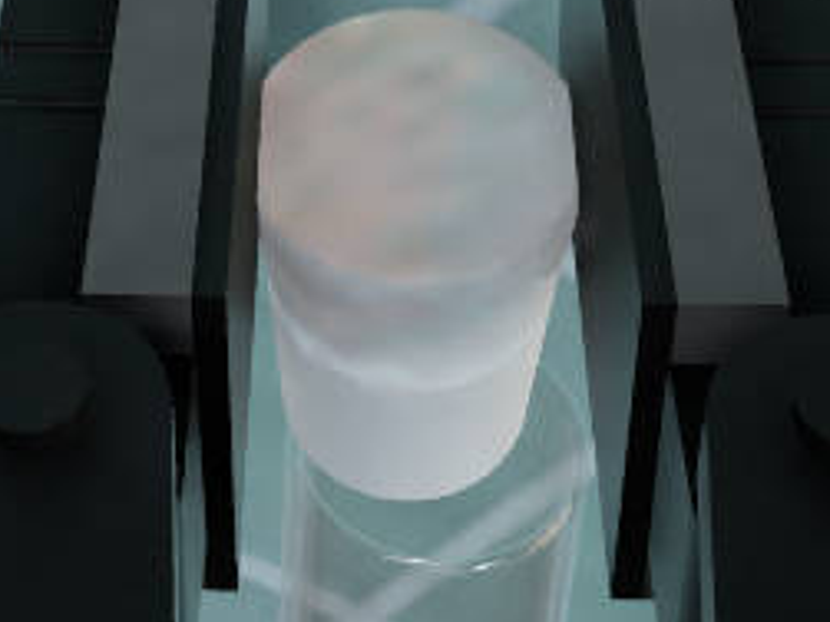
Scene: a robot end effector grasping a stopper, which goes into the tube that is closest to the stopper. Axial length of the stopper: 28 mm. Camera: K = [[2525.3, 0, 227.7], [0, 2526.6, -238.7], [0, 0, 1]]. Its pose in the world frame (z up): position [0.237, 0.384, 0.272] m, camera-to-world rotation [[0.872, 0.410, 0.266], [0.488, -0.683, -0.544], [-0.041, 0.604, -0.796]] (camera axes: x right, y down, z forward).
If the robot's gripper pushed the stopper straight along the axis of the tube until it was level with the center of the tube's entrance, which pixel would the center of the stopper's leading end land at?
(402, 415)

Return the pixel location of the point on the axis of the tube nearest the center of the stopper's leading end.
(440, 418)

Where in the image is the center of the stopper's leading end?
(404, 394)

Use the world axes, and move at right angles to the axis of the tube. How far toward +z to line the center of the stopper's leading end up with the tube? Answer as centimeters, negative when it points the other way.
0.18

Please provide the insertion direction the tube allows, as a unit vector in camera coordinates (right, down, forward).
[-0.01, 0.80, 0.61]

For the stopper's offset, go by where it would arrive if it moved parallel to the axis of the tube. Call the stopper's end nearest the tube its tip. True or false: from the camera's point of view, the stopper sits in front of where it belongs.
False

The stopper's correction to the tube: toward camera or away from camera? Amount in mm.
Toward camera, 1.6 mm.

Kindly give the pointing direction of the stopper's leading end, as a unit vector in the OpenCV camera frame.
[0.02, 0.70, 0.71]

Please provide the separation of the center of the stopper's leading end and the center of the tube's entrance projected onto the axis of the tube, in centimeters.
0.22

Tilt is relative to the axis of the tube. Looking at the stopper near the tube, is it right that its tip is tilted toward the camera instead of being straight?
No

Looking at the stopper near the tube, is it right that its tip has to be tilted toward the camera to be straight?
Yes

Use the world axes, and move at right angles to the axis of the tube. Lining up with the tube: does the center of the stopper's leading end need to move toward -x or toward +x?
+x

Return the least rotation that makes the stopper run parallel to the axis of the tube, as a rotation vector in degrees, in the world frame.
[-7, -4, -2]

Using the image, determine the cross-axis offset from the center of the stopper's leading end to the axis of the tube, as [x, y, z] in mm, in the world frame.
[2.0, 1.1, 1.8]

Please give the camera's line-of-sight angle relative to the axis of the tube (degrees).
38

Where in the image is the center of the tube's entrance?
(437, 439)

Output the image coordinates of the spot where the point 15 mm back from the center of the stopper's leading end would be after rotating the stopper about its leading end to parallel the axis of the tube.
(416, 237)

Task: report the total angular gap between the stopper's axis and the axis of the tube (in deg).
8
